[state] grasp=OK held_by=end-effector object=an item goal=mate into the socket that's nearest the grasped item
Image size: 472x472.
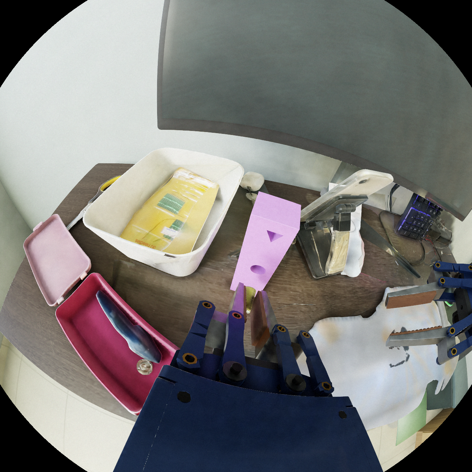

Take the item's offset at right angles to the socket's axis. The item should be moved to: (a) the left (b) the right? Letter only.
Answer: b
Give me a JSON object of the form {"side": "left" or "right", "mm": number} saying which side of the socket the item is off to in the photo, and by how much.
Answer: {"side": "left", "mm": 2.8}
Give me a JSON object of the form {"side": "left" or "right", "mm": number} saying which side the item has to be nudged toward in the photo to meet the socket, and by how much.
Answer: {"side": "right", "mm": 2.8}
